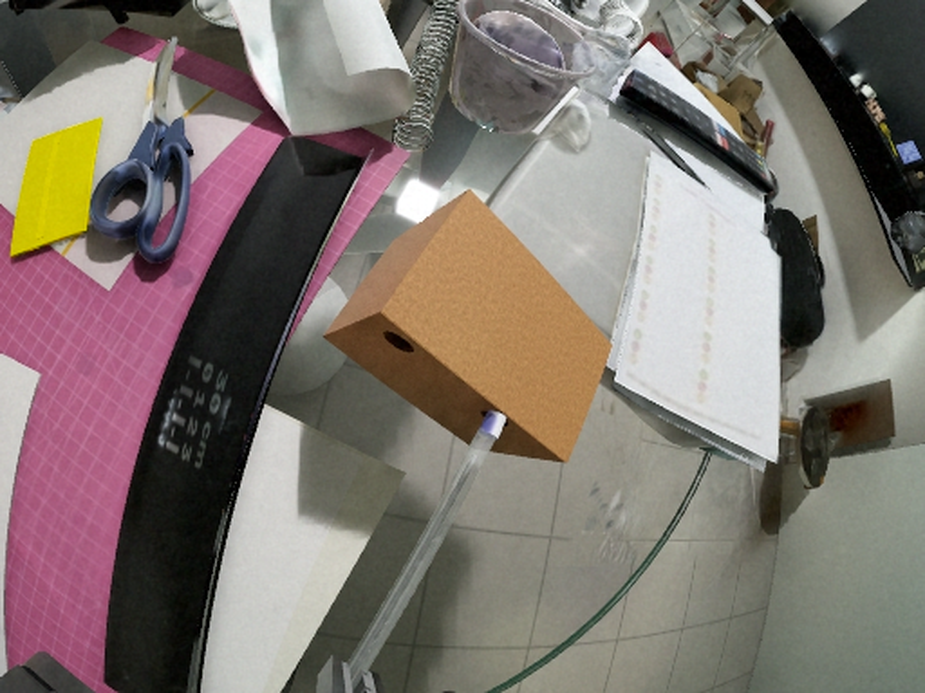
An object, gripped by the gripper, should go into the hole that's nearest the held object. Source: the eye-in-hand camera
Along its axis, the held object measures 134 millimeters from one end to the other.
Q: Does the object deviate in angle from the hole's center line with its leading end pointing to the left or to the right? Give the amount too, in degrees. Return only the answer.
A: 0°
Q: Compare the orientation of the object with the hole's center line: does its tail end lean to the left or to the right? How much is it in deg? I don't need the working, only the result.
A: 0°
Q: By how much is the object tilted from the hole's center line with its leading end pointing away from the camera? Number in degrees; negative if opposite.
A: 1
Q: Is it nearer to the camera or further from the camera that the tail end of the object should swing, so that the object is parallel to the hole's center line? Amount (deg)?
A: further, 1°
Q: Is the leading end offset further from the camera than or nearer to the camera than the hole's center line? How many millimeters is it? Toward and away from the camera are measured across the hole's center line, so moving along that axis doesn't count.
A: Can't tell exactly from this view: probably between 9.0 mm nearer and 2.0 mm further. A closer look or another angle would help.
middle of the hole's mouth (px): [494, 418]
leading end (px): [497, 414]
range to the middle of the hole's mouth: 16.8 cm
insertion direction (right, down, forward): [0.45, -0.80, 0.40]
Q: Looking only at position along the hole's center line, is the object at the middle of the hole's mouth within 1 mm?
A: yes
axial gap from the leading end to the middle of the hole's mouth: 0.0 mm
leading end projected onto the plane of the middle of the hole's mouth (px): [497, 414]
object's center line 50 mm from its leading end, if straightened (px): [435, 533]
